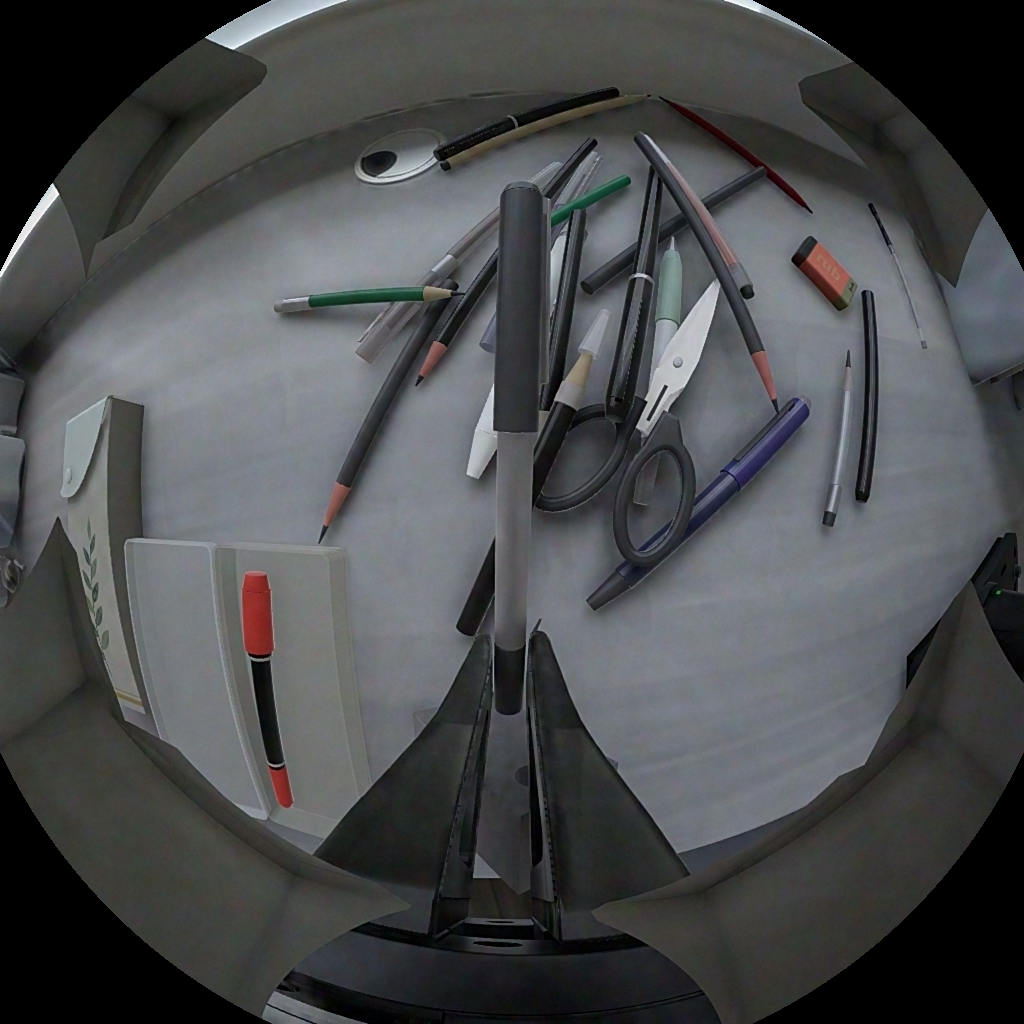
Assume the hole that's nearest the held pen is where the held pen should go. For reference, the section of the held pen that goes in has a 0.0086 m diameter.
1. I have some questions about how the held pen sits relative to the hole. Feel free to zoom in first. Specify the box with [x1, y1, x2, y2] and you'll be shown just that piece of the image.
[400, 590, 650, 840]
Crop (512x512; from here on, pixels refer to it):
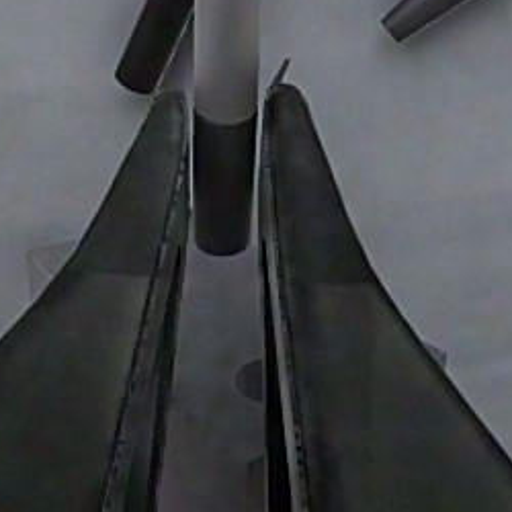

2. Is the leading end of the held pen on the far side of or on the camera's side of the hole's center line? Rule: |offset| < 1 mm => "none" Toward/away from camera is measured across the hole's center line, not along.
Far side

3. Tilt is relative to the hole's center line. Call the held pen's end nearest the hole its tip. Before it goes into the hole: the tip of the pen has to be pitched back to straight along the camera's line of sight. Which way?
Toward the lens

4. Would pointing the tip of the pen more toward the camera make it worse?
No

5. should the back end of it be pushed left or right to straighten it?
left

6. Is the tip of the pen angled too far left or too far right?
Too far left

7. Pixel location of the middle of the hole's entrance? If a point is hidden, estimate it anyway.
x=273, y=379

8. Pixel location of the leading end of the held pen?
x=222, y=238

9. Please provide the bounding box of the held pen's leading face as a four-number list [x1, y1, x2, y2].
[192, 219, 251, 258]

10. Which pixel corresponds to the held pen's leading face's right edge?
x=251, y=239

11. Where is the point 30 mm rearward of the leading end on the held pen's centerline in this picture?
x=226, y=64

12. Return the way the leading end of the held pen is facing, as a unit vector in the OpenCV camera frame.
[-0.02, 0.97, 0.25]

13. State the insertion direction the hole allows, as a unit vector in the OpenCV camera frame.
[0.00, 1.00, 0.01]

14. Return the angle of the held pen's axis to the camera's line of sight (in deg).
47°

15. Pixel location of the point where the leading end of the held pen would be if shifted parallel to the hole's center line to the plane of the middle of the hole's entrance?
x=221, y=348

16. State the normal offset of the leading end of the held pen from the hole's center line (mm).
11.2 mm
